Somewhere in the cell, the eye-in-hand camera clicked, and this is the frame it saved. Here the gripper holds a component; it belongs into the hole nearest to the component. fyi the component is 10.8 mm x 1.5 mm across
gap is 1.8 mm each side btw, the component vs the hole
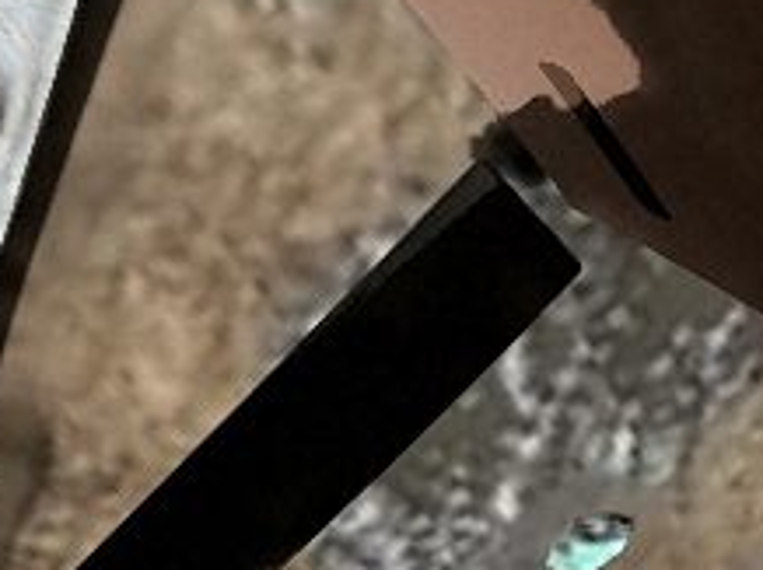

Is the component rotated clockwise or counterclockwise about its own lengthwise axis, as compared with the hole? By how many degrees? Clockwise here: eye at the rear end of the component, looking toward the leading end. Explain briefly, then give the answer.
Across its leading end, its midline runs from [480, 156] to [584, 267]
Matched to the hole, that would run from [485, 157] to [577, 264]
So it's rolled about 13° counterclockwise
So: 13° counterclockwise

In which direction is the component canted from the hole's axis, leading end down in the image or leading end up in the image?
up
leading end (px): [533, 212]
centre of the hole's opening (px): [606, 141]
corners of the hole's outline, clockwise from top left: [533, 59], [564, 66], [675, 224], [642, 208]
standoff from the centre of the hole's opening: 7.6 mm
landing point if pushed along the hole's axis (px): [608, 142]
